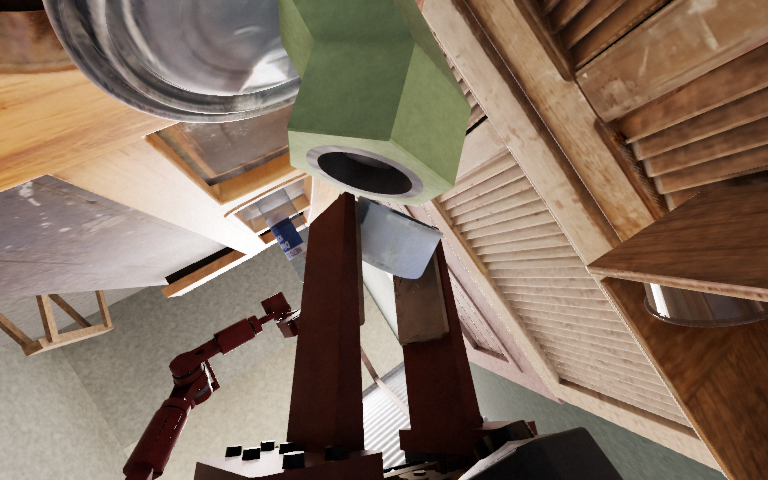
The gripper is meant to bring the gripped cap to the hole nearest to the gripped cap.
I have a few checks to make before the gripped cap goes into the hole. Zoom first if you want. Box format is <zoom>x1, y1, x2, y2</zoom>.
<zoom>240, 0, 590, 350</zoom>
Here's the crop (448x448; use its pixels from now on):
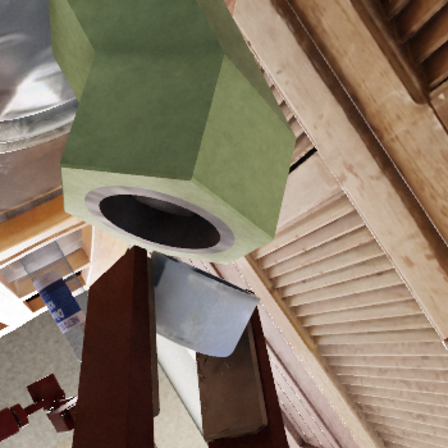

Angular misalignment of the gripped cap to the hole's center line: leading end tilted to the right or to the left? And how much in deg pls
Right, 9°
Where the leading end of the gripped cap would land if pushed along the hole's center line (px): x=214, y=242

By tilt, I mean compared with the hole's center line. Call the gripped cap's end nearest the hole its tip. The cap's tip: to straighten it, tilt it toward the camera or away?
Away, by 18°.

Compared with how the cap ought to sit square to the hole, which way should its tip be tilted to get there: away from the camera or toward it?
Away from the camera
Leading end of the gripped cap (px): x=206, y=274

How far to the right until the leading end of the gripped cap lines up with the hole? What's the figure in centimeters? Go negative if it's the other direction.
-1.53

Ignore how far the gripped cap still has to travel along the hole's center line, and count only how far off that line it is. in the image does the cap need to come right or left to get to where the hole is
left
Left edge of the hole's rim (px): x=99, y=209
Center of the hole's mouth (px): x=159, y=225
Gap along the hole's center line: 0.92 cm

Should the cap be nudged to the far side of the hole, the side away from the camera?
No

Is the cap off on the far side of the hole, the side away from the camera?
Yes
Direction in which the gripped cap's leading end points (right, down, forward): [0.40, -0.90, -0.14]
